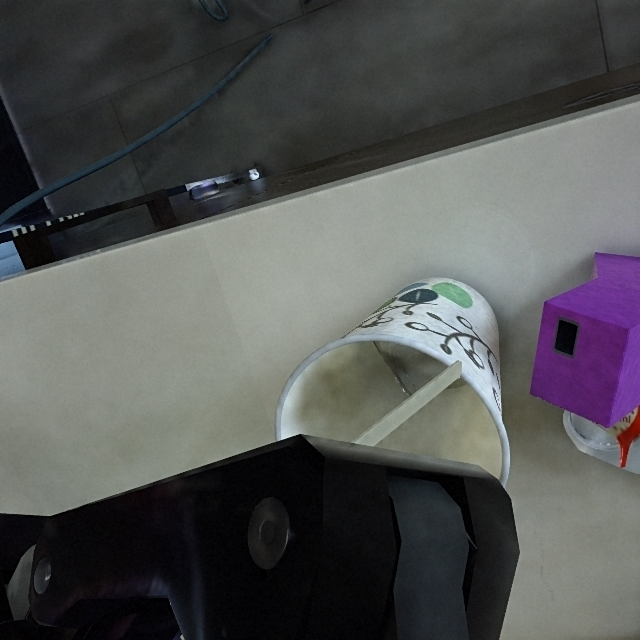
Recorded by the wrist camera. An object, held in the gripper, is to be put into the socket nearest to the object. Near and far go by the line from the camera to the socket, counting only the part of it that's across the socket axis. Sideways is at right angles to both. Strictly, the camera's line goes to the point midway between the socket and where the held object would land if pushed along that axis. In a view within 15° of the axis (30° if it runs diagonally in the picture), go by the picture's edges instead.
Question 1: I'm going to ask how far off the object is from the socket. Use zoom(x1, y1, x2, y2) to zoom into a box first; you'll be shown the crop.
zoom(310, 200, 580, 470)
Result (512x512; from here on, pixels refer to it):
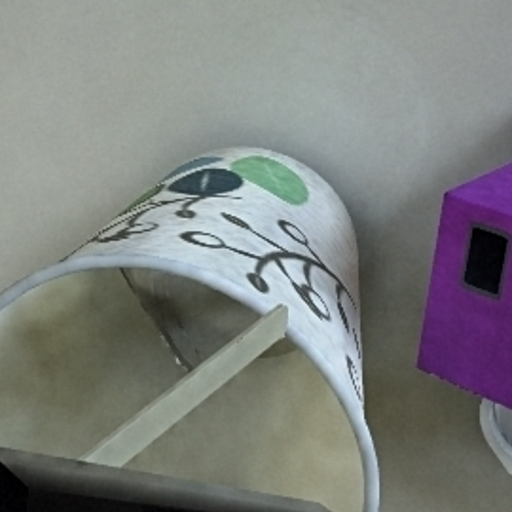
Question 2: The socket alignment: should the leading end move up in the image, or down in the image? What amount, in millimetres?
down, 7.3 mm
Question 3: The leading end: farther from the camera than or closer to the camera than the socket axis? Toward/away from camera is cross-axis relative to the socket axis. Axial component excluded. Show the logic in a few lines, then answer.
Leading end at (285, 316), socket at (485, 260)
Gap along the axis ≈ 48.9 mm
Pushed straight in, it lands at (440, 240)
Its miss has a component of 29.1 px farther from the camera
Scale that way ≈ 4.43 px/mm
Offset = 29.1 / 4.43 = 6.6 mm
Final answer: farther
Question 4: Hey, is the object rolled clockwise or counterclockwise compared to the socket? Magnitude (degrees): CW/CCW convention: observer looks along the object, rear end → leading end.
counterclockwise, 1 degree
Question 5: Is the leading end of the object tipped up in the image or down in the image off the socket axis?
up
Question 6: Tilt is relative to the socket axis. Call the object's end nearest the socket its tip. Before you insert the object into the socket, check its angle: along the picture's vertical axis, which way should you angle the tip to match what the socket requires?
Down
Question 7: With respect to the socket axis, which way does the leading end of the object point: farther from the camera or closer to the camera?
farther
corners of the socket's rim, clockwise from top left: (473, 226), (508, 238), (497, 295), (463, 282)
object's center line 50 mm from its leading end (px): (120, 446)
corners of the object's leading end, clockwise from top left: (283, 300), (289, 302), (287, 332), (281, 330)
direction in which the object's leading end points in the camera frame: [0.63, -0.32, 0.71]
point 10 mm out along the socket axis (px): (457, 275)
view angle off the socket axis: 34 degrees
